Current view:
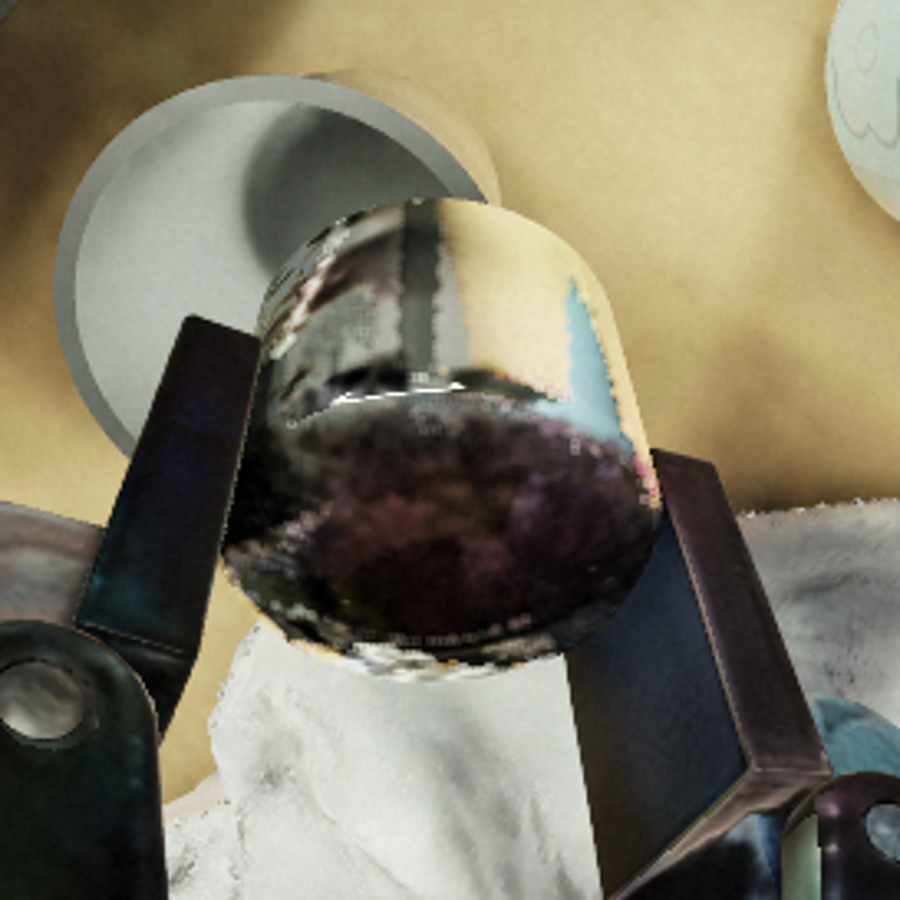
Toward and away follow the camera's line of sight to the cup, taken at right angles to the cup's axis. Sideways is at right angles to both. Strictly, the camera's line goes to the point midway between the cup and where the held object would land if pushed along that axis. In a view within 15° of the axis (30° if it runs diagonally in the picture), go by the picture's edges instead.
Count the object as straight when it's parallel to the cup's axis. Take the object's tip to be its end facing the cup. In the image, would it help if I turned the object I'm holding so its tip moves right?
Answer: Yes
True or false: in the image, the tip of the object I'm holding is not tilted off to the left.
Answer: False
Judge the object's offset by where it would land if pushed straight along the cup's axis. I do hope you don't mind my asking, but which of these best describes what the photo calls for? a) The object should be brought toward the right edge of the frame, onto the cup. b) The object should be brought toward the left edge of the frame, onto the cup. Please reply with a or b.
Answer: b
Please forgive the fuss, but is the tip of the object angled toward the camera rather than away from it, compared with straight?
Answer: Yes
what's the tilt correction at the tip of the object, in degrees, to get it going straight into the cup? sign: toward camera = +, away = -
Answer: -14.2°
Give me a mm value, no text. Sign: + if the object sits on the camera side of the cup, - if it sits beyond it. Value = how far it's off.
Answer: 8.9
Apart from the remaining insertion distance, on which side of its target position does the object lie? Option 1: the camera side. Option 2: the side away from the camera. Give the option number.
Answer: 1
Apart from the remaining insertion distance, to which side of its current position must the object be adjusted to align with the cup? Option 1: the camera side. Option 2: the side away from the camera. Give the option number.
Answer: 2
